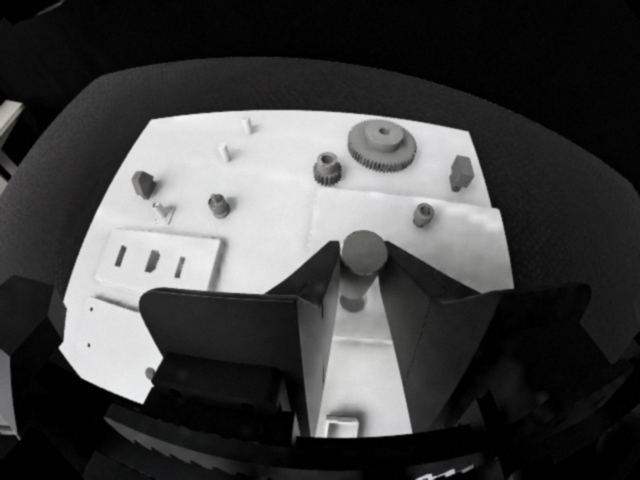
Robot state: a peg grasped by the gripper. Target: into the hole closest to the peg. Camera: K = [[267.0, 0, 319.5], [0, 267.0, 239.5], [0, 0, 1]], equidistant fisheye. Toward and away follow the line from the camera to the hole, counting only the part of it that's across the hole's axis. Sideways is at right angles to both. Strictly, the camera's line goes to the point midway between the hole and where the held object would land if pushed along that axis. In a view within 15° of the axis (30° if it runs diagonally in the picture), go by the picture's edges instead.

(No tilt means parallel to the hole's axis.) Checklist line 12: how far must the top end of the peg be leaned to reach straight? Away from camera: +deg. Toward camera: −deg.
5°
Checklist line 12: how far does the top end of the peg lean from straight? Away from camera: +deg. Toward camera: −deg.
-5°
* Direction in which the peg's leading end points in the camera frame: [0.04, 0.37, 0.93]
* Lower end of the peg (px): (353, 283)
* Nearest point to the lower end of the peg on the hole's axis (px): (358, 286)
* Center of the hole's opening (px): (353, 298)
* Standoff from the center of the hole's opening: 26.1 mm
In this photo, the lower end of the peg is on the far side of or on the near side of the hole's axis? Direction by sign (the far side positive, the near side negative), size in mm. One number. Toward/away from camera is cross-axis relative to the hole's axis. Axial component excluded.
0.3
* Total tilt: 5 degrees
